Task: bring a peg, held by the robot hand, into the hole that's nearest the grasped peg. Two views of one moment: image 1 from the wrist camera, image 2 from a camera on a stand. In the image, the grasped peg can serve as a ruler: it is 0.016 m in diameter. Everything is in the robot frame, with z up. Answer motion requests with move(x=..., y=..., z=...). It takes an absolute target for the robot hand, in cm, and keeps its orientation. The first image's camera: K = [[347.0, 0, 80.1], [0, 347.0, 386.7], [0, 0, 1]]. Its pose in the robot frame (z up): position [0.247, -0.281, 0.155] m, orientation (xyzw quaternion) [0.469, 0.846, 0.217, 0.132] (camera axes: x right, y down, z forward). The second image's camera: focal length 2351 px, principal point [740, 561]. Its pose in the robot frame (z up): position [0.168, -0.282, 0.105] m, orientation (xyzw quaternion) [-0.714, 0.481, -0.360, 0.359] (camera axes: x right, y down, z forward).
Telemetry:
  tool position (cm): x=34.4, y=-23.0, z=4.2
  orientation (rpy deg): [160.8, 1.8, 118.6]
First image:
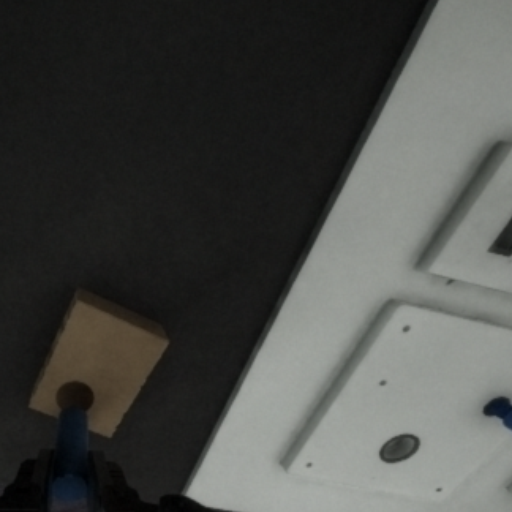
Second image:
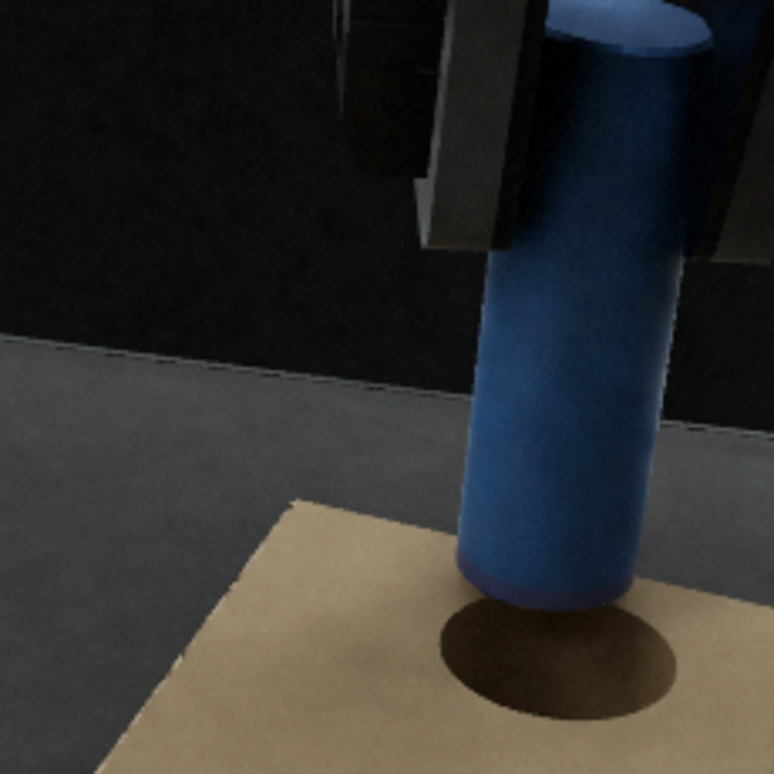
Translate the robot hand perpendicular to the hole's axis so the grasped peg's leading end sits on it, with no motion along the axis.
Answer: move(x=33.3, y=-23.6, z=4.2)

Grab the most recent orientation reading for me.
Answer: [160.8, 1.8, 118.6]
